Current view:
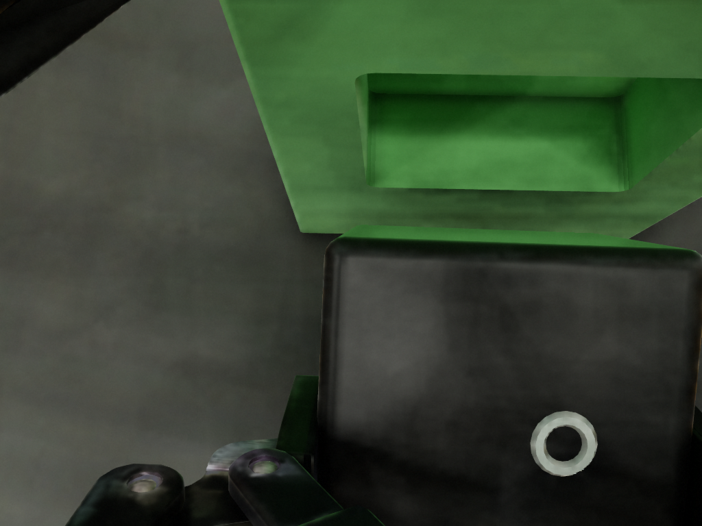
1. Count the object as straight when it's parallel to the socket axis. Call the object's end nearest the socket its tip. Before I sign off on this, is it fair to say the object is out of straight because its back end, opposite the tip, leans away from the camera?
Yes
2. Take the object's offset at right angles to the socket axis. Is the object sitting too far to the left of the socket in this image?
Yes
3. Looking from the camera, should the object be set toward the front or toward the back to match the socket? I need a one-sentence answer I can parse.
It should be set toward the front.
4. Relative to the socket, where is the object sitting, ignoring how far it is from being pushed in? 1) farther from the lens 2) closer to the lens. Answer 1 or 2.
1
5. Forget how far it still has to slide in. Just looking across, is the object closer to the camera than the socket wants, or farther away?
farther away
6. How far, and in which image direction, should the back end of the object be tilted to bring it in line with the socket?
4° to the right
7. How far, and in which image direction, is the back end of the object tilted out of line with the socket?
4° to the left
